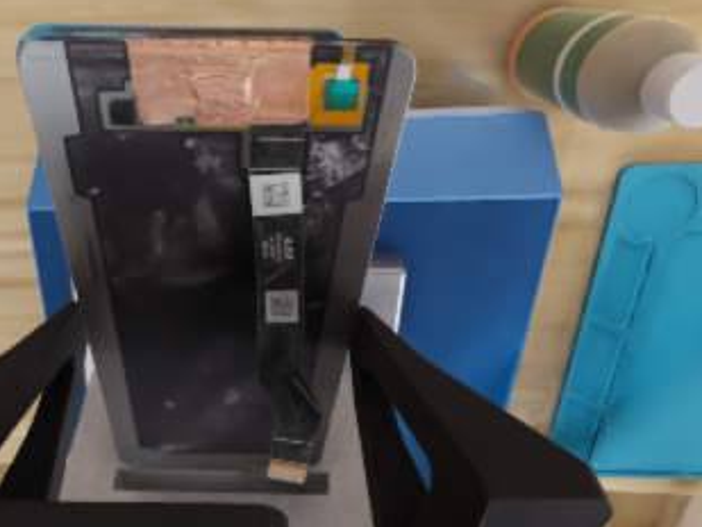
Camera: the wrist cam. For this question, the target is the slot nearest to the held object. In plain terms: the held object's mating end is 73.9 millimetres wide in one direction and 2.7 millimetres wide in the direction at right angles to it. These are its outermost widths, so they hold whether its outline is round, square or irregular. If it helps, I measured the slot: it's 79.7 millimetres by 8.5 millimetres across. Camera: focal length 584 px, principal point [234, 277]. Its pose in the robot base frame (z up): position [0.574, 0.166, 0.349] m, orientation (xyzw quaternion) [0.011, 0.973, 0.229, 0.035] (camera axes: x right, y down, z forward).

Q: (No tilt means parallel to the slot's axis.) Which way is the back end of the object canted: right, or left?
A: It's canted right.
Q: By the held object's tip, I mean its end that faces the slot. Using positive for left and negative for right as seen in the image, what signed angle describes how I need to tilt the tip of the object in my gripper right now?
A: -4°
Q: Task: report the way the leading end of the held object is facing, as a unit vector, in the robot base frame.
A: [0.07, 0.95, -0.31]
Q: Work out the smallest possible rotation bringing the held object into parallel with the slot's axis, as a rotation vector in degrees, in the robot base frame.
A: [0, 1, 4]
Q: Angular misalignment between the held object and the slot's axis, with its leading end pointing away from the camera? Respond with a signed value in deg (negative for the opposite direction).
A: 1
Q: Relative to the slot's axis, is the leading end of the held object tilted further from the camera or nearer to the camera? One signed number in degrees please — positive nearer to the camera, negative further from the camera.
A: -1
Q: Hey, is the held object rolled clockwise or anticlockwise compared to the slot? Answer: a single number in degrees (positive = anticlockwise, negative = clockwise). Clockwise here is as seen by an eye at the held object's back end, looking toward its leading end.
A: 2
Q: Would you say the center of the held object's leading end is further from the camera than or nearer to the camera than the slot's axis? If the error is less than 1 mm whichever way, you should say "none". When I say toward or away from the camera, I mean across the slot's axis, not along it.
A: Further
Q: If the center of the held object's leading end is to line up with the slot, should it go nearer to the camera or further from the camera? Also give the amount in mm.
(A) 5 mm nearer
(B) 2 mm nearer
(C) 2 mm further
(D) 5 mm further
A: A
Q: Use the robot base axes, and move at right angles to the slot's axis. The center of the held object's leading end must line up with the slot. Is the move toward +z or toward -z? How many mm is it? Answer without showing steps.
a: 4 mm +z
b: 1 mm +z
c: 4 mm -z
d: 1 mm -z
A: a
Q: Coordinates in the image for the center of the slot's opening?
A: [220, 481]
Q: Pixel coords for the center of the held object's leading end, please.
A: [218, 463]
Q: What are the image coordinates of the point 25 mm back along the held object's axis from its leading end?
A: [219, 427]
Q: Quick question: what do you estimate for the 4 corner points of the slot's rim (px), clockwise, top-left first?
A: [116, 469], [328, 473], [330, 495], [112, 490]
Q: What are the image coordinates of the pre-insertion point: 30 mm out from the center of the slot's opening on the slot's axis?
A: [213, 439]
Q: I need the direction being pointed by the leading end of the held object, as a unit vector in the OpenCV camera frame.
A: [-0.02, 0.71, 0.70]
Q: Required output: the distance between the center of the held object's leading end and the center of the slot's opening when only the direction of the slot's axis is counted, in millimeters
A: 5
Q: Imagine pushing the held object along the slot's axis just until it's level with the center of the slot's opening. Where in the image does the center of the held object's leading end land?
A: [219, 469]
